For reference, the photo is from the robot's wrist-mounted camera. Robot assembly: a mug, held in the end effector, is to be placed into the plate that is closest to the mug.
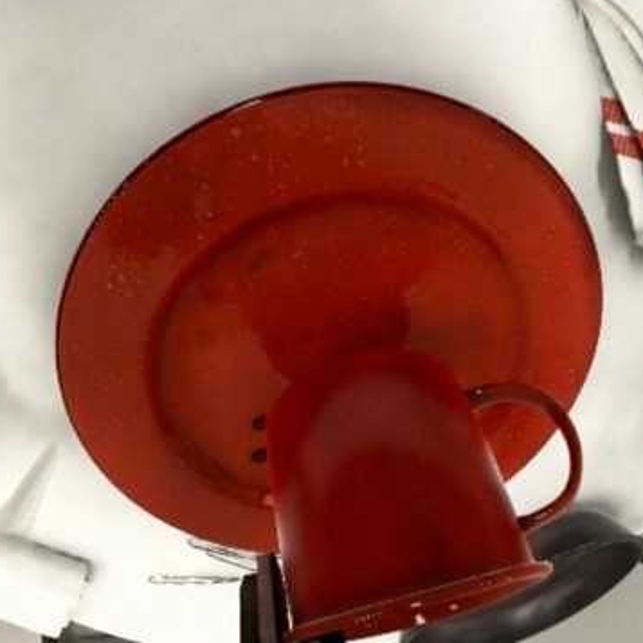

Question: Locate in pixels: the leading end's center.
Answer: [363, 414]
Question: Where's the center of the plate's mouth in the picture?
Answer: [355, 386]
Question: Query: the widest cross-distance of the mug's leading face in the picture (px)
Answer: 197
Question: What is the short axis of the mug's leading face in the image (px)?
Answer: 106
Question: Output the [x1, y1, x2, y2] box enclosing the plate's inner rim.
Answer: [81, 100, 584, 532]
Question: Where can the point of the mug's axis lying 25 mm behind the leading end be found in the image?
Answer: [379, 470]
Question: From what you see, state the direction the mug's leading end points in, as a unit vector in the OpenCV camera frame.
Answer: [-0.19, -0.82, 0.55]
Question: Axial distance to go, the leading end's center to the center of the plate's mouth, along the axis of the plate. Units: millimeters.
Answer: 19.0 mm
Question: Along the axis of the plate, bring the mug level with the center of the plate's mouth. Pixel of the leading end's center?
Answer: [354, 384]
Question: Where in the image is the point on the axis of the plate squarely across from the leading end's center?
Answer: [365, 416]
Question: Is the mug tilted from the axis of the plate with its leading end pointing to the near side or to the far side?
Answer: Near side
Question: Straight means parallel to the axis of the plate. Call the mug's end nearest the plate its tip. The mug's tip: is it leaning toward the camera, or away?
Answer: toward
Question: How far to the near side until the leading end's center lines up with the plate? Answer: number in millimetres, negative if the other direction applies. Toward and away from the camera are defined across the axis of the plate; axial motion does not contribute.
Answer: -1.1
